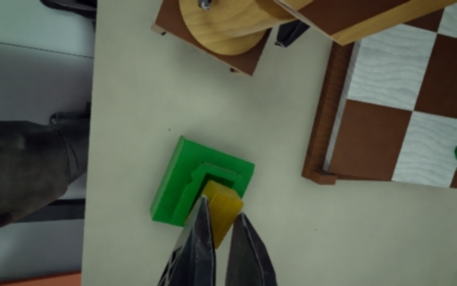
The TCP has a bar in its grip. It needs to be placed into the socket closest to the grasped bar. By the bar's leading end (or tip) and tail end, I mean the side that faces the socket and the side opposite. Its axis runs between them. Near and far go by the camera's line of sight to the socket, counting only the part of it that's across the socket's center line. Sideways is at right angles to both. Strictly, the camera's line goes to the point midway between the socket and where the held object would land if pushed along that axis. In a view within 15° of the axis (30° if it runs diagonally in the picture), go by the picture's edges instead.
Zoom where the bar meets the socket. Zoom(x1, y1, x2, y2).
zoom(140, 140, 260, 260)
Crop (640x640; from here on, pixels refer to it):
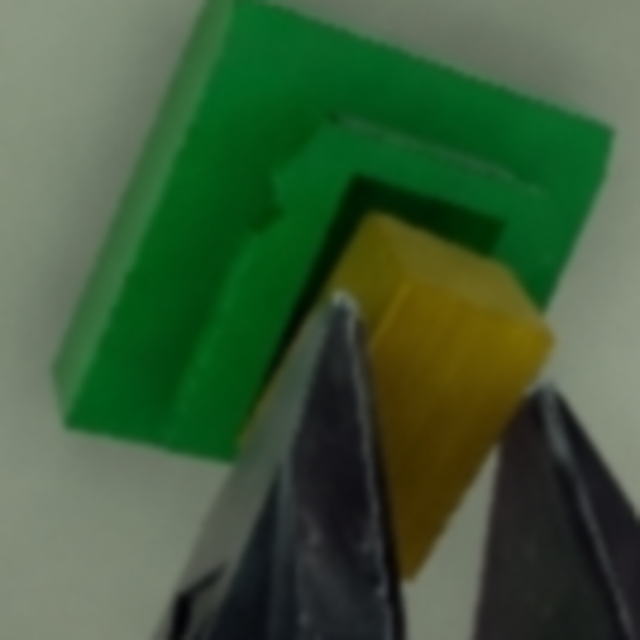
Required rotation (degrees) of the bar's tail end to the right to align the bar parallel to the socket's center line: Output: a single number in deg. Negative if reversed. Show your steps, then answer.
Leading end at x=373, y=354
10 mm back along its center line: x=399, y=412
If it were straight, that would be at x=409, y=407
The difference has a component of 11.3 px to the left
At about 11.76 px/mm, that's 11.3 / 11.76 = 1.0 mm
Its tail end leans asin(1.0 / 10) = 6° that way, so its leading end points to the right
Answer: 6
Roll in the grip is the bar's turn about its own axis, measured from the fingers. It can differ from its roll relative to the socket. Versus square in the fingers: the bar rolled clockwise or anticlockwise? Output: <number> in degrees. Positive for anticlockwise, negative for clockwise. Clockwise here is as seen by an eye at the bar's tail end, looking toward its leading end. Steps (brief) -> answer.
Across its leading end, its midline runs from x=306, y=468 to x=441, y=236
Square in the fingers, that would run from x=322, y=473 to x=425, y=230
So it's rolled about 8° clockwise
Answer: -8
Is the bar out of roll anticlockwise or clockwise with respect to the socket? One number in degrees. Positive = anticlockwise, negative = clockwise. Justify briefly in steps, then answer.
Across its leading end, its midline runs from x=306, y=468 to x=441, y=236
Matched to the socket, that would run from x=317, y=471 to x=431, y=232
So it's rolled about 5° clockwise
Answer: -5
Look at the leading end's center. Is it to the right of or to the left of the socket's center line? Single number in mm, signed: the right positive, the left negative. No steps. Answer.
-1.8
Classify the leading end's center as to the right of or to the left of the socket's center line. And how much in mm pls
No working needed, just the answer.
left, 1.8 mm
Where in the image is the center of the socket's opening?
x=376, y=325
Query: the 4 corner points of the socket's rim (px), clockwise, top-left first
x=351, y=169, x=509, y=219, x=398, y=469, x=237, y=435
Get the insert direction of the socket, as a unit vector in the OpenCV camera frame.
[-0.38, -0.24, 0.89]
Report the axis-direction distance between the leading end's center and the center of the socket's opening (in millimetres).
3.8 mm
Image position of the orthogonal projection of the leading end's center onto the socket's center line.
x=388, y=343
